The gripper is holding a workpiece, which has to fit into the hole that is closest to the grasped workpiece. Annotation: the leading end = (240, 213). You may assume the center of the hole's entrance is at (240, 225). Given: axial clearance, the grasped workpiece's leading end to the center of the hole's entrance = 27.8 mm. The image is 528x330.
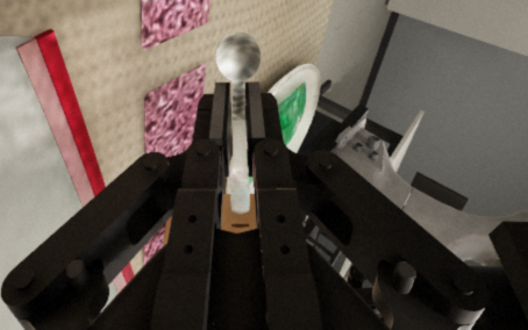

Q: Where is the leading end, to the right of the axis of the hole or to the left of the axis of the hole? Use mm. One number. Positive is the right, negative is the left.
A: +0.8

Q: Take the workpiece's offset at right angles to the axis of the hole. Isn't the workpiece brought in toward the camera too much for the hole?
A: Yes

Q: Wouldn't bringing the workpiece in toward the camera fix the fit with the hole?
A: No

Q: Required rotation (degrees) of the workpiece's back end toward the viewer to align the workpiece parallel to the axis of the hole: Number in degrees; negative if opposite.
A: -7

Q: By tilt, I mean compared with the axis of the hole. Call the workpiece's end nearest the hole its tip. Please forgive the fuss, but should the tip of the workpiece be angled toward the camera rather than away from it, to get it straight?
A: Yes

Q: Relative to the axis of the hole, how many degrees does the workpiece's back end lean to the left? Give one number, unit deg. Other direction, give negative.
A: -1

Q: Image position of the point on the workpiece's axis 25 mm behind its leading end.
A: (240, 199)

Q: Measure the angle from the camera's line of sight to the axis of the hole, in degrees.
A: 25

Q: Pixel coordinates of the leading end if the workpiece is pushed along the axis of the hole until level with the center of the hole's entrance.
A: (241, 230)

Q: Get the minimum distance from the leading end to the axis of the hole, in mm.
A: 3.9
